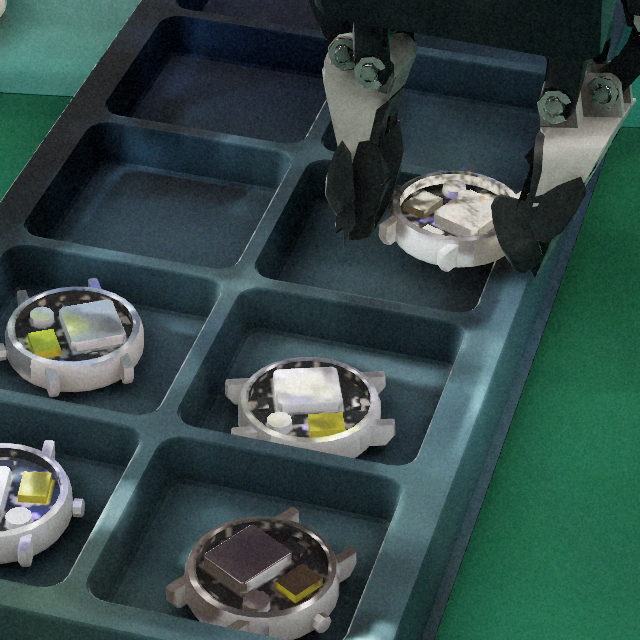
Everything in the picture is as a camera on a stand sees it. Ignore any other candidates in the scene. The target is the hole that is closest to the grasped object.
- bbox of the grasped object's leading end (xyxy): [390, 198, 518, 270]
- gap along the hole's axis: 2.0 mm

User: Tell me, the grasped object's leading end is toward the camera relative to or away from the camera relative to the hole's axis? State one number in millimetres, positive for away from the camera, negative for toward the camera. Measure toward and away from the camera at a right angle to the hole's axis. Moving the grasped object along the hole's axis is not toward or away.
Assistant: -1.8
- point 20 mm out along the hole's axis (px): x=391, y=173

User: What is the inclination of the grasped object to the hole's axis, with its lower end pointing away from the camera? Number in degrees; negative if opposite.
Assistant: -1
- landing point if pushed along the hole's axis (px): x=454, y=239
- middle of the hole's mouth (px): x=389, y=232
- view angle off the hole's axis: 55°
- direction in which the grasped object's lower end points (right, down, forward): [-0.02, 0.81, 0.59]
